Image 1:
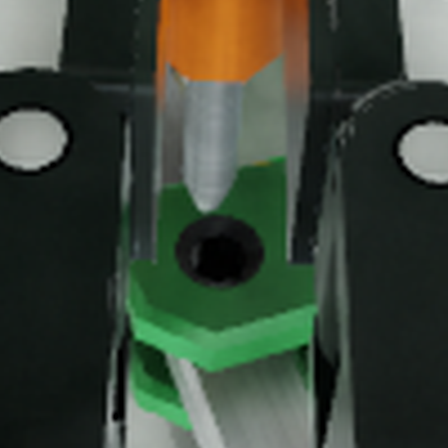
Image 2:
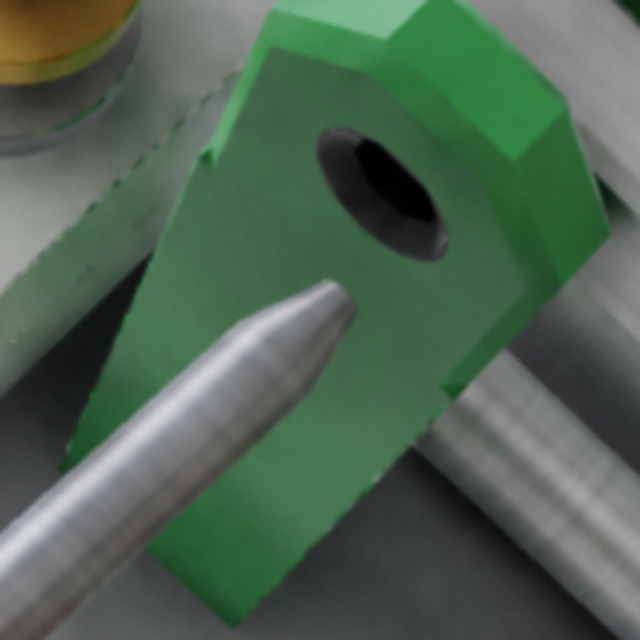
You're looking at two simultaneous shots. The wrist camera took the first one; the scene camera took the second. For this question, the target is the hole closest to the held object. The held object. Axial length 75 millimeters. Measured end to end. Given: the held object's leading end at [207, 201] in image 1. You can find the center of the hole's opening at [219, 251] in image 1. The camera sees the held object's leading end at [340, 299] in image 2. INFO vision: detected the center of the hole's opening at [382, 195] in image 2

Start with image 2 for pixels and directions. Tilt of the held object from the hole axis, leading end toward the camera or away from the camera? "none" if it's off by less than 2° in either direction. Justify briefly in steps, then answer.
If it were straight, the held object would be seen about 66° from end-on
It's seen about 65° from end-on
Its rear end leans 66 - 65 = 1° toward the camera, so its leading end points away from the camera
So: none

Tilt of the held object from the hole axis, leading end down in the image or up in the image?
down
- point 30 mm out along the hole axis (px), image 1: [232, 99]
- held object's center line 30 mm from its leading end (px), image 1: [216, 47]
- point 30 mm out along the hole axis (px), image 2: [48, 526]
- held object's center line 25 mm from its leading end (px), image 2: [43, 568]
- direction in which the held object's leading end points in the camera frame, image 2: [0.63, -0.67, 0.39]
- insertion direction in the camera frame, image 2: [0.61, -0.71, 0.36]
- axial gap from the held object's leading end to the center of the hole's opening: 7.4 mm
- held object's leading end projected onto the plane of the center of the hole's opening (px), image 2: [417, 221]
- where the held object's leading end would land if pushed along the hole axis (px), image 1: [205, 235]

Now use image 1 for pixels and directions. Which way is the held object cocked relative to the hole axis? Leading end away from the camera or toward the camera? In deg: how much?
away, 3°
